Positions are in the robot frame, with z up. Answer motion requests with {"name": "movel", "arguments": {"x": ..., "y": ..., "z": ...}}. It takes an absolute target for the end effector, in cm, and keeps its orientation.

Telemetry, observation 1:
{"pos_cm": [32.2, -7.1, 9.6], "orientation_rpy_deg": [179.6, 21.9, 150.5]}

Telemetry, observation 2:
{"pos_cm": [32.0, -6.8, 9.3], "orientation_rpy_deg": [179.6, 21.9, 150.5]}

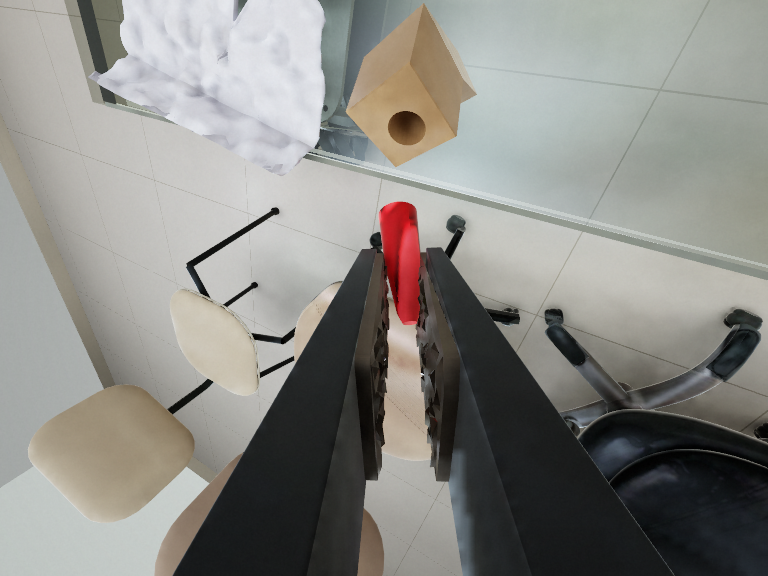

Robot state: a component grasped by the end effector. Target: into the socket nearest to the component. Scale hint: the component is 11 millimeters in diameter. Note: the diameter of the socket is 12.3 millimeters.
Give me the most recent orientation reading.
[179.6, 21.9, 150.5]
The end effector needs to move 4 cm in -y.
{"name": "movel", "arguments": {"x": 32.0, "y": -10.8, "z": 9.3}}
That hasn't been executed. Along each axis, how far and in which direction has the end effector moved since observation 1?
[-0.2, 0.3, -0.3]
